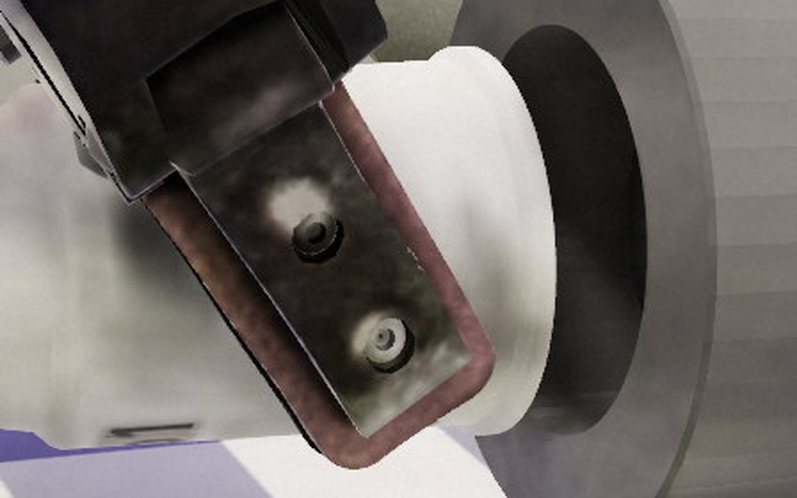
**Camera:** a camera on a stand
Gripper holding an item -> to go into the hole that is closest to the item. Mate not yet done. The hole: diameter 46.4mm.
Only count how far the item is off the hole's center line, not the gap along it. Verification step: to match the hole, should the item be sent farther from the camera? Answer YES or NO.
NO
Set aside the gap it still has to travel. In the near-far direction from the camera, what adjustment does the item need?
Move it nearer the camera.
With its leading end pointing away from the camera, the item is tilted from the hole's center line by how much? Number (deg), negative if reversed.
-1
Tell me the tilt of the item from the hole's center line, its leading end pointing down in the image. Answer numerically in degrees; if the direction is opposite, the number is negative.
-1
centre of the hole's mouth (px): (551, 232)
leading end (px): (478, 242)
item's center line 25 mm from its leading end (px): (272, 254)
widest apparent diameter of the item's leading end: 388 px
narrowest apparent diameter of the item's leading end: 143 px
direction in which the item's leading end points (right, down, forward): [0.88, -0.10, 0.46]
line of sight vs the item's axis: 68 degrees
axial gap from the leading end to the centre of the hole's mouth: 0.32 cm
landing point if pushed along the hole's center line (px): (502, 241)
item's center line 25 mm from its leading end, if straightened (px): (273, 251)
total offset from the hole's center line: 1.37 cm
